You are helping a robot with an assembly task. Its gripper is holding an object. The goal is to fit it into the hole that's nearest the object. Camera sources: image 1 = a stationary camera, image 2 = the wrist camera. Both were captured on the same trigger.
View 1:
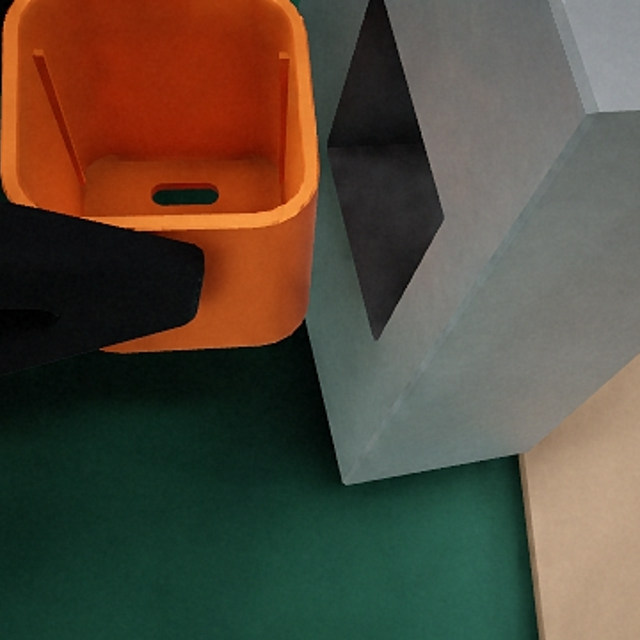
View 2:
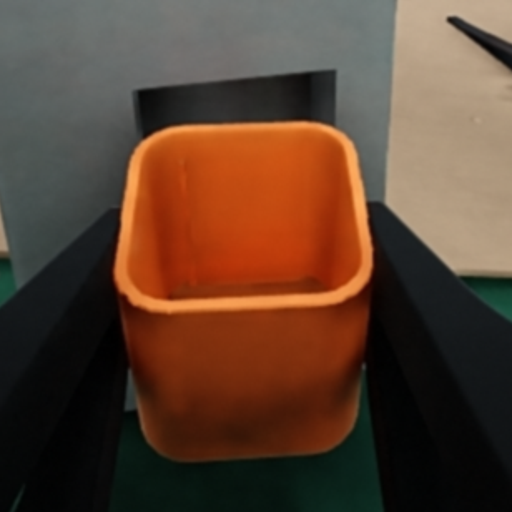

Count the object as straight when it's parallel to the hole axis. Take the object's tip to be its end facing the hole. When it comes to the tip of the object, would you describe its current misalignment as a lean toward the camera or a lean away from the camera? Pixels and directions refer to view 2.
Toward
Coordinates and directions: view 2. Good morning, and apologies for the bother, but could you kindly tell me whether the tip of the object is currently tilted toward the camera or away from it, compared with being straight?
Toward
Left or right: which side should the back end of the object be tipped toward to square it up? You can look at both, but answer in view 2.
Right
